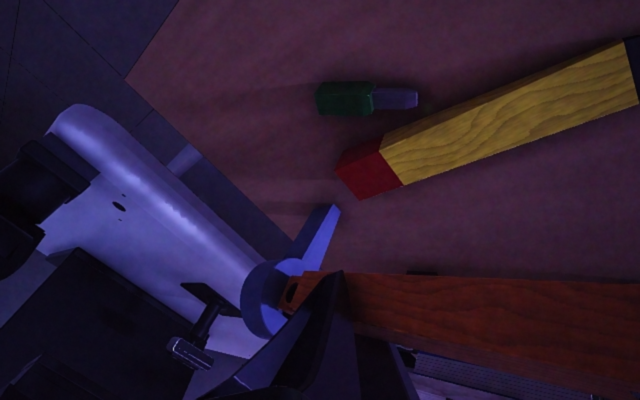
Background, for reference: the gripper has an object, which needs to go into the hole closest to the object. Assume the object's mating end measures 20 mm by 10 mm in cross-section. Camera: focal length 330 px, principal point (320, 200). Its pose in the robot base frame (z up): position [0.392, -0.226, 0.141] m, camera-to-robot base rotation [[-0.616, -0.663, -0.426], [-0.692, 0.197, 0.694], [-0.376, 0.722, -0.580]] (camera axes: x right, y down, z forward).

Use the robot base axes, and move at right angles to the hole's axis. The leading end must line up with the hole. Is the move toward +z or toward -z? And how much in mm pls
-z, 0.8 mm
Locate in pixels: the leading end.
(289, 294)
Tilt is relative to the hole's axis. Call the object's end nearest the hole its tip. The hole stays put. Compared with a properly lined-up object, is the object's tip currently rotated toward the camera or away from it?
The tip is rotated 7° away from the camera.
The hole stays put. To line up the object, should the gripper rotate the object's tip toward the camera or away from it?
Rotate the tip 7° toward the camera.
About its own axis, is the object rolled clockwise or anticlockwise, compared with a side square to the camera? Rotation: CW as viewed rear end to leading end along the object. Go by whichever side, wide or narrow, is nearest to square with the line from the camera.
Clockwise
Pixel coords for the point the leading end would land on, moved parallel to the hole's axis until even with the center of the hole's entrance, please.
(287, 294)
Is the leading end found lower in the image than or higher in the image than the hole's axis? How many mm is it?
Higher, 2.5 mm
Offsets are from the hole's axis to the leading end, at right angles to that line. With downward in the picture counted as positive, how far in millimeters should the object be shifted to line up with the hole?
+2.5 mm
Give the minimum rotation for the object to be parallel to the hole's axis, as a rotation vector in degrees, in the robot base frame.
[7, 0, -4]
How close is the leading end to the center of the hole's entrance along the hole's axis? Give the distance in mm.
1.9 mm
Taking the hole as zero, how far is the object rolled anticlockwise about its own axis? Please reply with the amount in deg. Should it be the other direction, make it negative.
9
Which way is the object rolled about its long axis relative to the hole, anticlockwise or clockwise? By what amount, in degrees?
Anticlockwise, 9 deg
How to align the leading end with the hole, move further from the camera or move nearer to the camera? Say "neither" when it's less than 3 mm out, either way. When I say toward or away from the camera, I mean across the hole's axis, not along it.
Further
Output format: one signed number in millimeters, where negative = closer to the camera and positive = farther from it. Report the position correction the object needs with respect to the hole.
5.9
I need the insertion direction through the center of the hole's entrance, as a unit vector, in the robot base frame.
[0.00, 1.00, 0.00]
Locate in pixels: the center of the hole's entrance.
(294, 299)
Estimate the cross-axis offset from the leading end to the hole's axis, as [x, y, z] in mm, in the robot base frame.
[-6.3, 0.0, -0.8]
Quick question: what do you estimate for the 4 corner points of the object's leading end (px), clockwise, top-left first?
(289, 276), (301, 282), (288, 313), (276, 307)
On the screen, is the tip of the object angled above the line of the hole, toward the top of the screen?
Yes
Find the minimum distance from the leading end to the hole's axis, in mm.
6.4 mm
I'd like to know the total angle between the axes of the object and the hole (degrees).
8 deg
